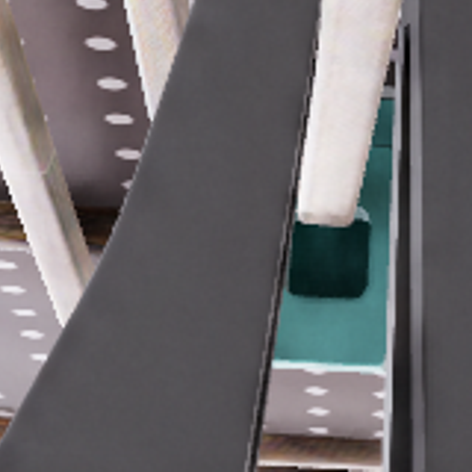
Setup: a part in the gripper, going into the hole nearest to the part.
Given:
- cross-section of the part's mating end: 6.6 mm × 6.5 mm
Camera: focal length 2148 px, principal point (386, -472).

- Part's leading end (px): (327, 196)
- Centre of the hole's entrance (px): (325, 250)
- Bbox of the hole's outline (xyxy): [278, 202, 371, 300]
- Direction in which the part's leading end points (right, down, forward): [-0.05, 0.46, 0.88]
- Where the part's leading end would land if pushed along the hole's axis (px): (327, 198)
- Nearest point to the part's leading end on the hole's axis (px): (325, 249)
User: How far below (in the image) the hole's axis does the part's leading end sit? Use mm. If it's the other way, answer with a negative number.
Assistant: -5.7
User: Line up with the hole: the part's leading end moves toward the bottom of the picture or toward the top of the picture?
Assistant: Down
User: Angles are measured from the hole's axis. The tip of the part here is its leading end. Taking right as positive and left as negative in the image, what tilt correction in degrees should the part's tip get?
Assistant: 4°
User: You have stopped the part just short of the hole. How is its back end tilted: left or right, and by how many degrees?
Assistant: Right, 4°
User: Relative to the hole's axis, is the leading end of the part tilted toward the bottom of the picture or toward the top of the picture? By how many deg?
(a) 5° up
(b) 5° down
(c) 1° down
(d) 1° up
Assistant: b
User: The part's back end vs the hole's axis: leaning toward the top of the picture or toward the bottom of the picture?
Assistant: Up
